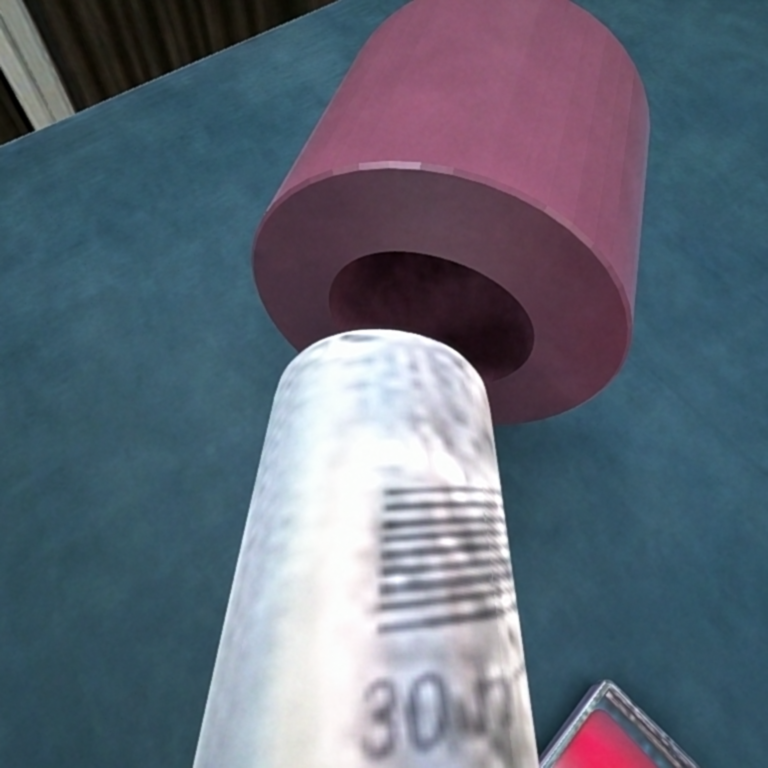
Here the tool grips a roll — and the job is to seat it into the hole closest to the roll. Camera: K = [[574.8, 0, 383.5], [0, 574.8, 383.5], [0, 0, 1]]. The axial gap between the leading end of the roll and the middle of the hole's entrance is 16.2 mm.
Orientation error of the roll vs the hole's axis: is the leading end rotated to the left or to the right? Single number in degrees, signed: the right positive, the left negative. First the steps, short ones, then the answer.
Leading end at [381, 397]
30 mm back along its center line: [374, 566]
If it were straight, that would be at [322, 569]
The difference has a component of 48.1 px to the right
At about 7.12 px/mm, that's 48.1 / 7.12 = 6.8 mm
Its back end leans asin(6.8 / 30) = 13° that way, so its leading end points to the left
Final answer: -13
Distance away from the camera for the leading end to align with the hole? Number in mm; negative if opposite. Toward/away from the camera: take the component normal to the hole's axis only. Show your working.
Leading end at [381, 397], hole at [427, 327]
Gap along the axis ≈ 16.2 mm
Pushed straight in, it lands at [407, 325]
Its miss has a component of 4.2 px further from the camera
Scale that way ≈ 3.27 px/mm
Offset = 4.2 / 3.27 = 1.3 mm
Final answer: -1.3
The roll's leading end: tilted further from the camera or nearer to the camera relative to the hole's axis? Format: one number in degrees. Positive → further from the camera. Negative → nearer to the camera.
+12
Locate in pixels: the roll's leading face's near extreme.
[399, 324]
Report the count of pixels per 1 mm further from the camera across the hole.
3.3
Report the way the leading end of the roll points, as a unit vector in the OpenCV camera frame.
[0.03, -0.75, 0.66]
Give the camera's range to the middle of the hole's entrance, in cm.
10.6 cm
